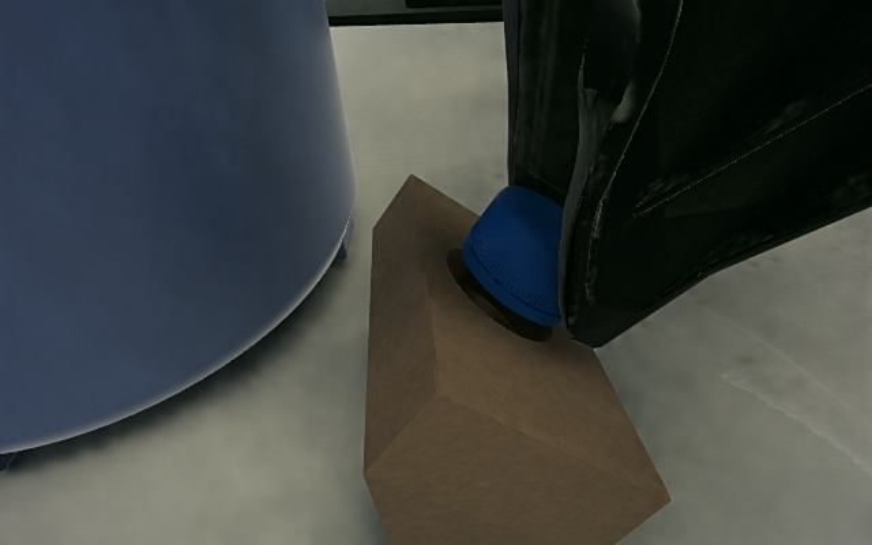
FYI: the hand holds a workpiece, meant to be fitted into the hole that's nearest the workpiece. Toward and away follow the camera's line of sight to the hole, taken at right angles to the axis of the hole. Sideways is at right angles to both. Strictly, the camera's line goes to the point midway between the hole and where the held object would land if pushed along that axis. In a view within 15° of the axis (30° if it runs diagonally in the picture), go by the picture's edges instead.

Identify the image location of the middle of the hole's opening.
[500, 292]
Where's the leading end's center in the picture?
[515, 278]
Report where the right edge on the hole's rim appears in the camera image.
[552, 336]
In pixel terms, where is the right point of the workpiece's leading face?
[567, 319]
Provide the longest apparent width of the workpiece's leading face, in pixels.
131
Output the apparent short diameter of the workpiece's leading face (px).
51
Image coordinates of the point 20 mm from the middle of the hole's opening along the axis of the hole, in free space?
[558, 225]
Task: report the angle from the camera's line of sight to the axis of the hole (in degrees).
70
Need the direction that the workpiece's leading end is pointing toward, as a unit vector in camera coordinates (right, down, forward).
[-0.52, 0.72, 0.46]
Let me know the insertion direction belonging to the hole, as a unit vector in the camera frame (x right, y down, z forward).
[-0.57, 0.73, 0.38]
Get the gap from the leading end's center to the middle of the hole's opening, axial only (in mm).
4.9
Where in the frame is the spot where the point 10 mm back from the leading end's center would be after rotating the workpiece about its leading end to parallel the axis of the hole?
[544, 244]
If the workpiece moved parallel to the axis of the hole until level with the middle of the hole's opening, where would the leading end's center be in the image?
[502, 293]
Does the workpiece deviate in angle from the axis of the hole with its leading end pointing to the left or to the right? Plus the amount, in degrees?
1° right
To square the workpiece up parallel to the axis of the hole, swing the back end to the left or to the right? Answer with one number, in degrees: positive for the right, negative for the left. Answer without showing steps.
1
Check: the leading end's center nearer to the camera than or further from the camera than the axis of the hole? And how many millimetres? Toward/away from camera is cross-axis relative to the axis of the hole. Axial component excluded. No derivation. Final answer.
0.3 mm further
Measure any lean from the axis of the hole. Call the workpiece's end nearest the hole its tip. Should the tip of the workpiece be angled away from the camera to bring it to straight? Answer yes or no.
no
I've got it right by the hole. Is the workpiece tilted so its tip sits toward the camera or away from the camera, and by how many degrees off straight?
Tip away from the camera, 5°
